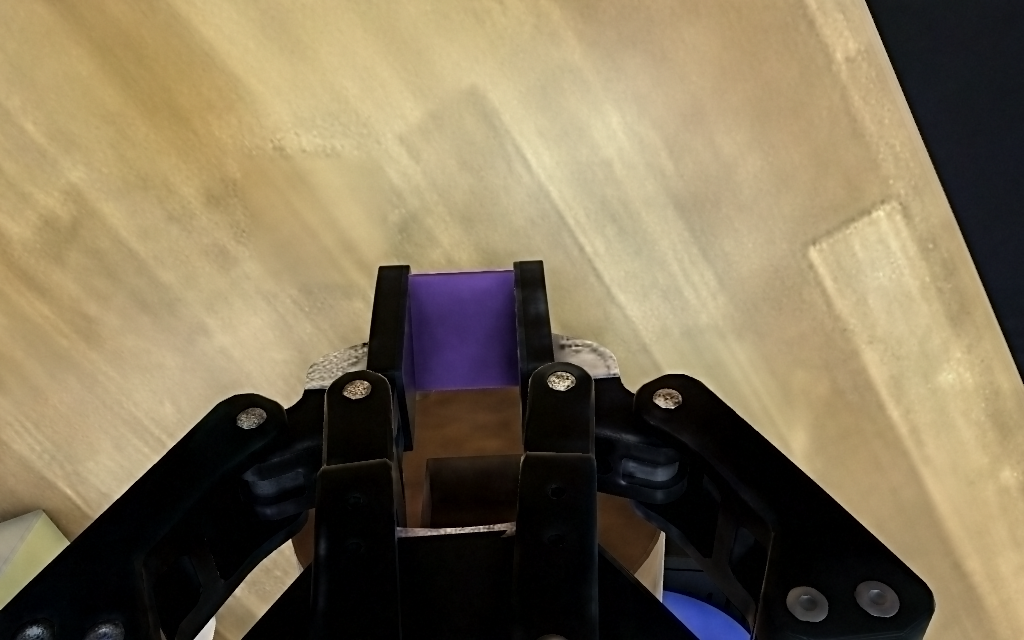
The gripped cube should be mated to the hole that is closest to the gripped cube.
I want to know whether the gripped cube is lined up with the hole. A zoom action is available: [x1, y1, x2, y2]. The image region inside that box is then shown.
[260, 230, 650, 620]
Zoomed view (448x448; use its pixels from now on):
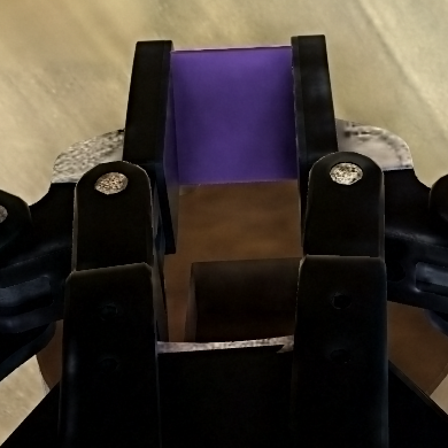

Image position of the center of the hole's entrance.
(250, 298)

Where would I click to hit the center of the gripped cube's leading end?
(239, 174)

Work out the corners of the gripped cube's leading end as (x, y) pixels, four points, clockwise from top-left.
(181, 169), (300, 163), (306, 179), (171, 186)

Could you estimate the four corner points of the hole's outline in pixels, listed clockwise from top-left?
(191, 262), (311, 256), (316, 338), (183, 344)

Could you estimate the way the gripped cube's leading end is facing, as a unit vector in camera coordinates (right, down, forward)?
[0.04, 1.00, 0.07]

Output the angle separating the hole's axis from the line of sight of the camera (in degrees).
50.7

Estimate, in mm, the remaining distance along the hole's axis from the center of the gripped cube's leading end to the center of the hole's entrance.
32.1 mm

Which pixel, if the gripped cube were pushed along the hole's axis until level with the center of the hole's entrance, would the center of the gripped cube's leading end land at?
(249, 298)

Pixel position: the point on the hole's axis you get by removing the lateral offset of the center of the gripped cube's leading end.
(240, 173)

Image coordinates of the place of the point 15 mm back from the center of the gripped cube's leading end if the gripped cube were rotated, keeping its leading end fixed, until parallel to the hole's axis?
(234, 109)

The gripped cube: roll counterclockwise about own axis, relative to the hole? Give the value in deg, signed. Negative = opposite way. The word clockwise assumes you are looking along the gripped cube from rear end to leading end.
1.9

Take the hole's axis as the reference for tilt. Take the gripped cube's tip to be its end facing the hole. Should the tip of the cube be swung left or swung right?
It should be swung right.

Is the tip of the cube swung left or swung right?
It's swung left.

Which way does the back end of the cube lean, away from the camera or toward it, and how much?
Away from the camera, 24.9 degrees.

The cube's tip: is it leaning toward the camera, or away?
toward

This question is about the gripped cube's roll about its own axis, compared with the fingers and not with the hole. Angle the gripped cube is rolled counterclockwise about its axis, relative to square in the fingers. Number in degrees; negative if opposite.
1.0

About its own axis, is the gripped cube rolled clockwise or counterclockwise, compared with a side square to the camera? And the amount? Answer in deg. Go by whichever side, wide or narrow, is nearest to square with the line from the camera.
1.3° clockwise

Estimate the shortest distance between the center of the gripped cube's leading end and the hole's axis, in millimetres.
0.3

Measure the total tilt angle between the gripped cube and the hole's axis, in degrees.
25.0
